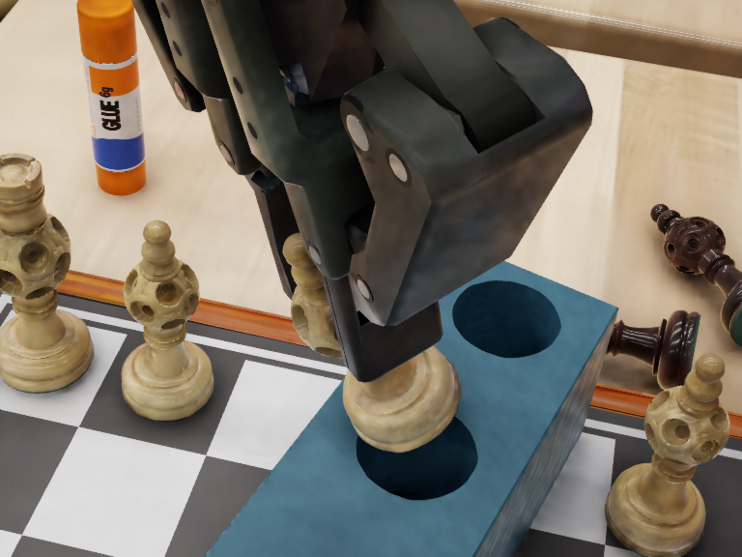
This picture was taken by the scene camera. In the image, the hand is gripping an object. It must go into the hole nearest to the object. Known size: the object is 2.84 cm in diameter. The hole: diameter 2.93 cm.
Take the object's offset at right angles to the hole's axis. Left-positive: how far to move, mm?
-4.2 mm
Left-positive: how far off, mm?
4.2 mm
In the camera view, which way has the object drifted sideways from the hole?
To the left
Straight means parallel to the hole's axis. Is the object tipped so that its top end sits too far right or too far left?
left
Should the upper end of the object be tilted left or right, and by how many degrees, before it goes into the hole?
Right, 23 degrees
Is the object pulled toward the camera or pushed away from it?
pushed
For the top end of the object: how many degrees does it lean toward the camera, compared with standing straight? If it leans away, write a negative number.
+15°
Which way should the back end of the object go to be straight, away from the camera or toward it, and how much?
Away from the camera, 15 degrees.
